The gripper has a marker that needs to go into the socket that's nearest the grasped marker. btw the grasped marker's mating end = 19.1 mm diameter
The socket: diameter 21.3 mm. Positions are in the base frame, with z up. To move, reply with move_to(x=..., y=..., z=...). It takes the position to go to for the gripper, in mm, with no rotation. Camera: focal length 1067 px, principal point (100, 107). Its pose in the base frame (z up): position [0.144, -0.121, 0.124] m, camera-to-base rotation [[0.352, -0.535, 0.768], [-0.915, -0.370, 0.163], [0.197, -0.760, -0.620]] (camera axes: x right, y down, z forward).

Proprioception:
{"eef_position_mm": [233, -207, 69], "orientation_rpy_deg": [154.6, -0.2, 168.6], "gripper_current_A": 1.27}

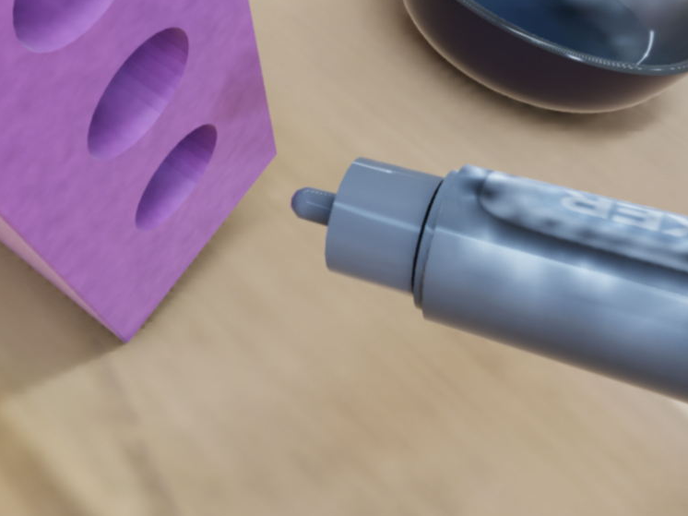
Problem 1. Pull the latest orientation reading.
[154.6, -0.2, 168.6]
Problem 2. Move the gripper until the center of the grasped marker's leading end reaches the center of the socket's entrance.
move_to(x=242, y=-183, z=69)
